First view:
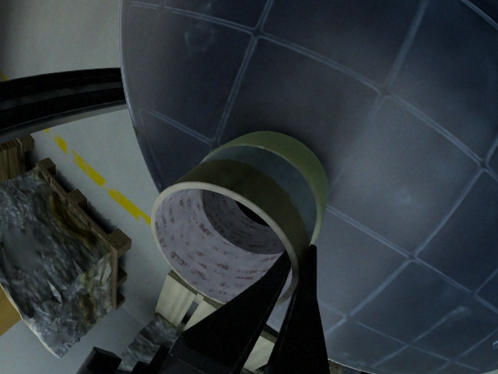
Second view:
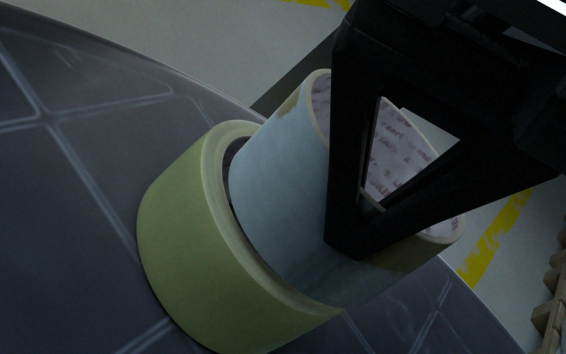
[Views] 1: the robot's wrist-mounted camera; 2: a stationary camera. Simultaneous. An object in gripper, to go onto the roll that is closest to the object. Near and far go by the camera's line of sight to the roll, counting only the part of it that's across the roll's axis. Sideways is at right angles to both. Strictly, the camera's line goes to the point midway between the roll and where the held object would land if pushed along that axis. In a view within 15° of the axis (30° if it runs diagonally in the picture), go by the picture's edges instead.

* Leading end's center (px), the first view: (251, 208)
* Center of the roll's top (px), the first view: (249, 213)
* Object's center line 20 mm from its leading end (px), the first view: (239, 225)
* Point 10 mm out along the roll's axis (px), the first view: (244, 220)
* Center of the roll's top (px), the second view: (290, 209)
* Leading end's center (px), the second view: (309, 219)
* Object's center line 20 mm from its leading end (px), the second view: (340, 192)
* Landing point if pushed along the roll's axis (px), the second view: (300, 225)
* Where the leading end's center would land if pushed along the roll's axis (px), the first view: (254, 204)
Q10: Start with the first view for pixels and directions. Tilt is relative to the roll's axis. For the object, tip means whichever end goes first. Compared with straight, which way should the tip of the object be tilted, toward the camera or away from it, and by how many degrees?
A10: Away from the camera, 5°
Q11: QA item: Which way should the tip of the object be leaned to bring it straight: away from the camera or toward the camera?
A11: The tip should be leaned 5° away from the camera.
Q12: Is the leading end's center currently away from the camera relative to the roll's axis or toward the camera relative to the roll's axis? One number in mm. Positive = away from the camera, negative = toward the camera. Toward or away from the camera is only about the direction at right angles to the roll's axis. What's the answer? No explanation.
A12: -8
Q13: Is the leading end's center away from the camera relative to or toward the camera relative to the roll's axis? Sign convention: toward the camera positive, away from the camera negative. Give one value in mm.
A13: +8
